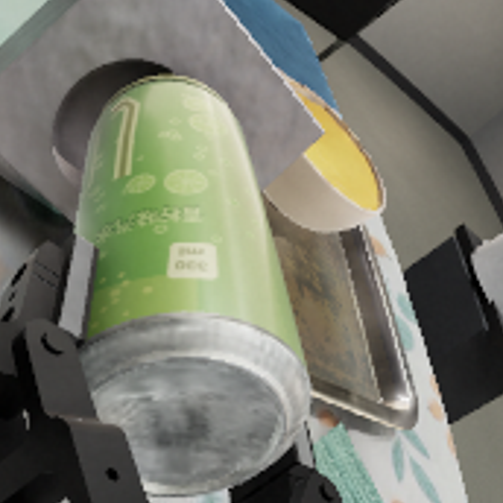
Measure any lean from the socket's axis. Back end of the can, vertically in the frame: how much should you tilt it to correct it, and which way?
3°, up
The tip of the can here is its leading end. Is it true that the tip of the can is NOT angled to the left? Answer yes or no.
yes
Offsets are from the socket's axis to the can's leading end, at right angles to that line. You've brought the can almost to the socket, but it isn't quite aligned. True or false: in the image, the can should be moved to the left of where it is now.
True
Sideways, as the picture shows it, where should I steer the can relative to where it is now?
Further left
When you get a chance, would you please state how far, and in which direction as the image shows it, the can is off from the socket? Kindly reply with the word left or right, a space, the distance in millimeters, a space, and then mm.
right 12.6 mm
